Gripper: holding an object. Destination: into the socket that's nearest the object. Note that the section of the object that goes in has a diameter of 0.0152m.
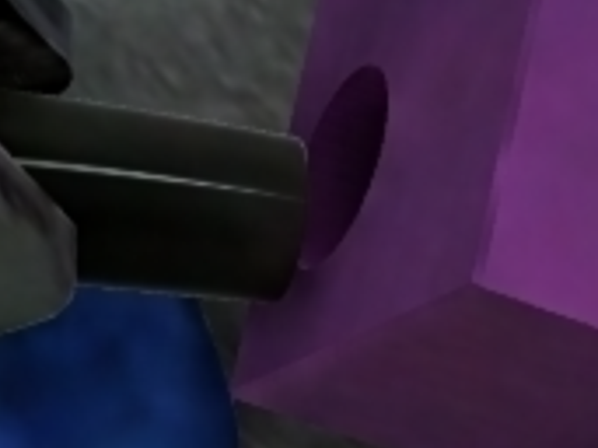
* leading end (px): (287, 220)
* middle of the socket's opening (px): (337, 166)
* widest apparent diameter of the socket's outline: 215 px
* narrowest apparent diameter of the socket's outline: 72 px
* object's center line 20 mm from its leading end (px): (56, 189)
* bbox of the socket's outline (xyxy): [289, 64, 387, 269]
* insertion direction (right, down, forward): [0.89, 0.30, 0.34]
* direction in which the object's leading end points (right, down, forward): [0.97, 0.12, 0.23]
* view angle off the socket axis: 70.4°
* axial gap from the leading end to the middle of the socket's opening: 1.5 mm
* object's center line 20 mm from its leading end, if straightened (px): (73, 145)
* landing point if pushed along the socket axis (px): (303, 226)

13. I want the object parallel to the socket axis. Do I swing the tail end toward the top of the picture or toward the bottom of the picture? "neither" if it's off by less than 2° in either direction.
up

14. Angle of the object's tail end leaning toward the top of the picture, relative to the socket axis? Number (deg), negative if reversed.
-11.4

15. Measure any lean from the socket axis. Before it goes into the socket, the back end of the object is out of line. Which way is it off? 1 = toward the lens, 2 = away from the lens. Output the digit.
2

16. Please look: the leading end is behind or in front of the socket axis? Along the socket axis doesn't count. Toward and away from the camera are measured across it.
behind

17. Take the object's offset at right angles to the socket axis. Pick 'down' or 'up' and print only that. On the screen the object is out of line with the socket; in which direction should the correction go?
up
